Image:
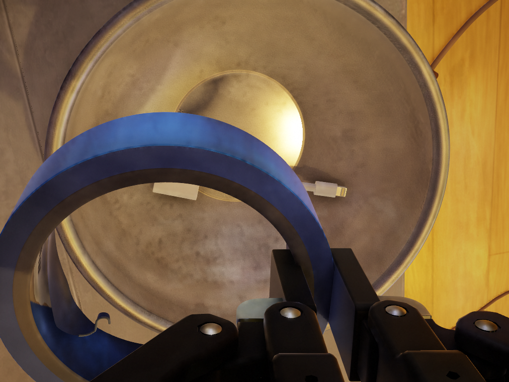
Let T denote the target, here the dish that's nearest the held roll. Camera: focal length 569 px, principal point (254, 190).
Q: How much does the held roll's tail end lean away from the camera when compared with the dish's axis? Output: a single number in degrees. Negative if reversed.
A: 5
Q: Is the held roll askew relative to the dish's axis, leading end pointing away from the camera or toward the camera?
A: toward
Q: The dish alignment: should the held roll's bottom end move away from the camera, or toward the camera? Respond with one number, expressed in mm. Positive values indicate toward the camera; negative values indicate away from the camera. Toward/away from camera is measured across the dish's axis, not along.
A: -19.6
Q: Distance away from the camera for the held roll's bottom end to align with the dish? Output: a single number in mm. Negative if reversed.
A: 19.6
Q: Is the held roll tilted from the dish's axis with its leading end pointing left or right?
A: right
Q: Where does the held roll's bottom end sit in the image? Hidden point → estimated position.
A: (170, 255)
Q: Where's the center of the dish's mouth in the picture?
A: (255, 182)
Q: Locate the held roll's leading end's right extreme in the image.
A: (318, 227)
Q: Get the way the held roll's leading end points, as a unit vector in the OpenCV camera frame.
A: [-0.12, -0.46, 0.88]
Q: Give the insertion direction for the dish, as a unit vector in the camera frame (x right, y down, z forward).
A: [-0.13, -0.37, 0.92]
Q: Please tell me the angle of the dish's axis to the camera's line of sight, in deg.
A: 22
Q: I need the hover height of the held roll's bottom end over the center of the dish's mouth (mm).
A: 94.1
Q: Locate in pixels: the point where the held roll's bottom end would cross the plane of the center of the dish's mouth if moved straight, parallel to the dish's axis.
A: (170, 160)
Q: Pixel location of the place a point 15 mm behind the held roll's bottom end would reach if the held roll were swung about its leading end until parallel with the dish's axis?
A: (170, 279)
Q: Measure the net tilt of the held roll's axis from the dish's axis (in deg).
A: 6
